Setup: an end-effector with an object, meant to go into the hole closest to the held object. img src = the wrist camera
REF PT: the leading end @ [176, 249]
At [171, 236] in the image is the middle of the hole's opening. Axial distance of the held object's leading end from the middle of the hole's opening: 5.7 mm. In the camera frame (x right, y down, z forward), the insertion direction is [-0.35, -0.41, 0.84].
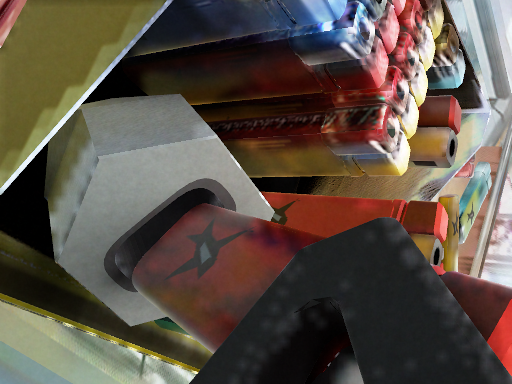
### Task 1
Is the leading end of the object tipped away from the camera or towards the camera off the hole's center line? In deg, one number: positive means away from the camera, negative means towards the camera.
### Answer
14

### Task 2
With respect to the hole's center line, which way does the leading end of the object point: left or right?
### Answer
left

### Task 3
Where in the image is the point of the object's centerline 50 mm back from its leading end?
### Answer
[309, 317]

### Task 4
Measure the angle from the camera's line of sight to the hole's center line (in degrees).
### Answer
32 deg

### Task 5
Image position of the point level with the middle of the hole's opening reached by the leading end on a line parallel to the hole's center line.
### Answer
[170, 236]
